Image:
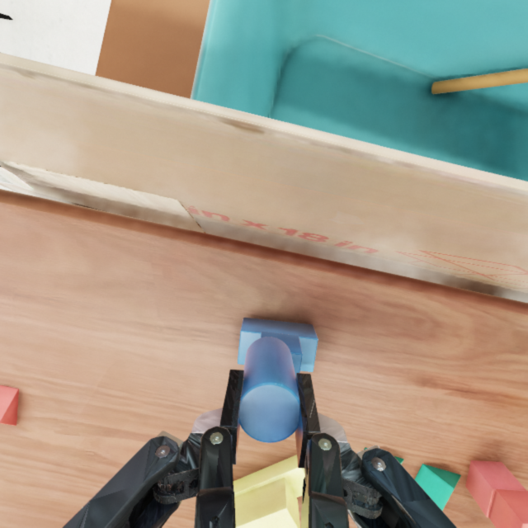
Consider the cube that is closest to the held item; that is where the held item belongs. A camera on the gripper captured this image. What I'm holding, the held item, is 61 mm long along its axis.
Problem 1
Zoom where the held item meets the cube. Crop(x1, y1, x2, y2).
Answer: crop(200, 290, 400, 490)
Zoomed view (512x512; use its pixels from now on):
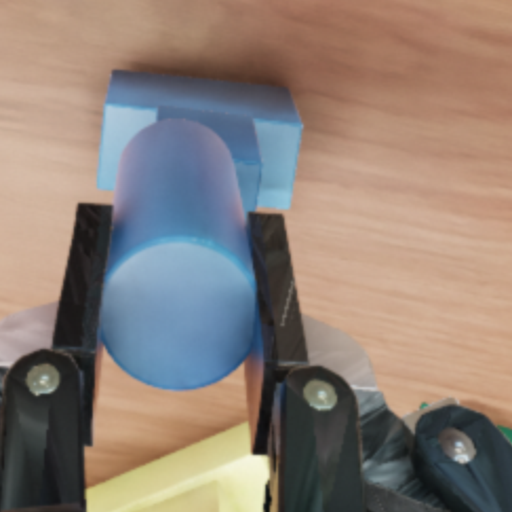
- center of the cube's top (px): (202, 208)
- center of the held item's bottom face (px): (176, 174)
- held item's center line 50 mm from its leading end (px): (178, 282)
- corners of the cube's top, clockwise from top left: (154, 149), (265, 162), (248, 266), (140, 253)
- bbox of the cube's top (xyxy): [140, 149, 265, 266]
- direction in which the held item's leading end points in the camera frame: [0.01, -0.11, 0.99]
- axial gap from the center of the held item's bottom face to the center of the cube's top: 5.4 mm
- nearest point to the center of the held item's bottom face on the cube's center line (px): (202, 220)
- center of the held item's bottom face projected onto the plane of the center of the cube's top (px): (176, 163)
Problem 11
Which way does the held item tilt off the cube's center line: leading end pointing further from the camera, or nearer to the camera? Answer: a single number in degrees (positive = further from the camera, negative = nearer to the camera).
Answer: 5
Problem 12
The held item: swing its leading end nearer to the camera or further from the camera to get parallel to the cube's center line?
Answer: nearer
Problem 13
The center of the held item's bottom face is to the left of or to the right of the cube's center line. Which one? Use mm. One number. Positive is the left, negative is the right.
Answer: 6.4
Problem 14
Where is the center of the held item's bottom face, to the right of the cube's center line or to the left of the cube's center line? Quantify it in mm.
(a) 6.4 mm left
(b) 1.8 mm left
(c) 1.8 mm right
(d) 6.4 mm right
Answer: a
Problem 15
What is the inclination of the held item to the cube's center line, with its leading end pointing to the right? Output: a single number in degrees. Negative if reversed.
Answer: -1
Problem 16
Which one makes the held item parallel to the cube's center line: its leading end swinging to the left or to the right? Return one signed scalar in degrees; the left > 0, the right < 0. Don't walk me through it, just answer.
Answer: -1
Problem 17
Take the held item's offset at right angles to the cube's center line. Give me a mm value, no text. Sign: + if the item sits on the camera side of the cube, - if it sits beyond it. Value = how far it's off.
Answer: 13.1
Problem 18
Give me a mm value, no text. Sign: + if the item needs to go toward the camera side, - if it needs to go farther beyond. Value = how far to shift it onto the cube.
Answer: -13.1
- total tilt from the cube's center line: 5°
